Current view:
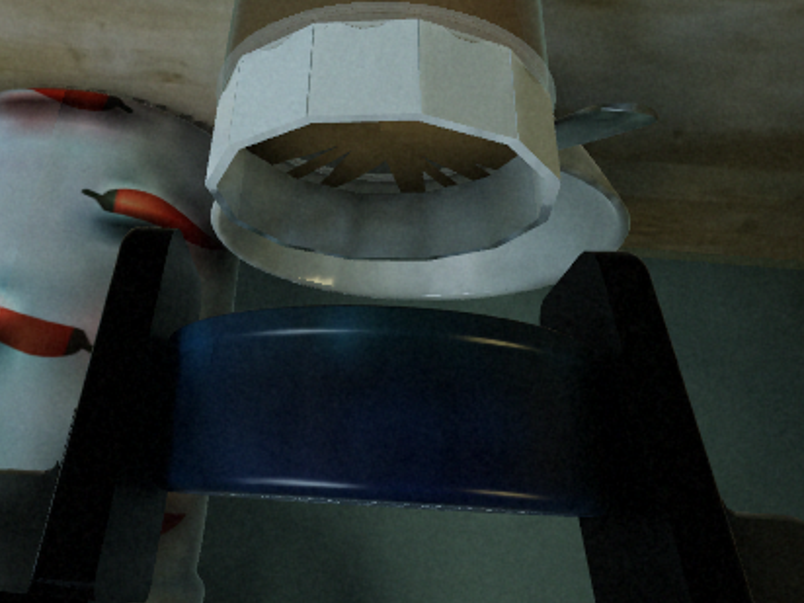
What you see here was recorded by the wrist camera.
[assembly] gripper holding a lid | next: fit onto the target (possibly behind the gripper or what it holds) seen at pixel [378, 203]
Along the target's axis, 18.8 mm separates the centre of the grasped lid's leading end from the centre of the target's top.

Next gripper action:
Move the lid 6.3 mm toward the viewer. Then slide it straight on.

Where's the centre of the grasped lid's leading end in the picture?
[374, 359]

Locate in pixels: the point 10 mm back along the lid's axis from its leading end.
[373, 445]

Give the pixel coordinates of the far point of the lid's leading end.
[373, 391]

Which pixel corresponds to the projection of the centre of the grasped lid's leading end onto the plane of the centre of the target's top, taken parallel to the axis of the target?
[377, 221]

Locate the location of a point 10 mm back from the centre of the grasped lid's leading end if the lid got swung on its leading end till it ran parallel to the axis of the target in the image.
[372, 445]
